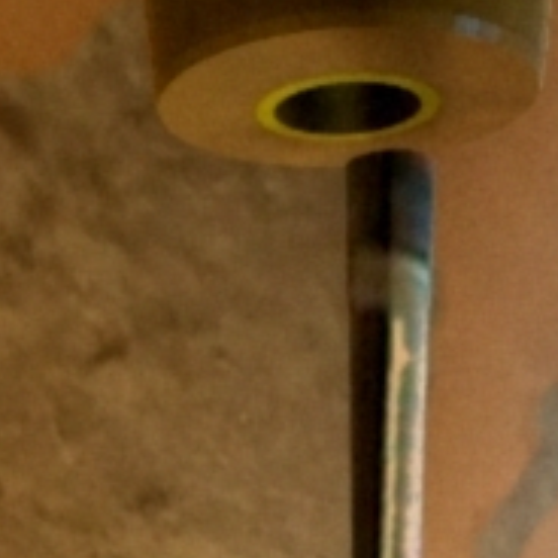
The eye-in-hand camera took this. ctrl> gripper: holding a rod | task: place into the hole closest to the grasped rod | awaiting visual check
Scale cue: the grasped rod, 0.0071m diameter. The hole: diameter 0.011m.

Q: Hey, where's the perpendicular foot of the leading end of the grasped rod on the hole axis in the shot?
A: [348, 158]
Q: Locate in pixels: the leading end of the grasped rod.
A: [390, 165]
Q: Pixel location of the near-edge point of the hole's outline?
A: [345, 81]
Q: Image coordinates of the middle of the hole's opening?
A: [347, 110]
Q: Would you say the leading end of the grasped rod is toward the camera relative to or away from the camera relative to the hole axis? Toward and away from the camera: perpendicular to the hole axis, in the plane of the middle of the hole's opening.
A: Away
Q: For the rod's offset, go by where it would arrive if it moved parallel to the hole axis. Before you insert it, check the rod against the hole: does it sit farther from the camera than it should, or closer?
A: Farther
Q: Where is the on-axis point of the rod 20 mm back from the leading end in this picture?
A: [386, 473]
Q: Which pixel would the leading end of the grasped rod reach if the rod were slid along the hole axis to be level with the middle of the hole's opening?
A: [390, 119]
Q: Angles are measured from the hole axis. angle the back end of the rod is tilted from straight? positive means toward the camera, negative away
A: +2°
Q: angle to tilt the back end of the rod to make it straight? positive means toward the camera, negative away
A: -2°
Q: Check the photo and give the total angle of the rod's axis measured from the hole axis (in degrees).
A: 2 degrees
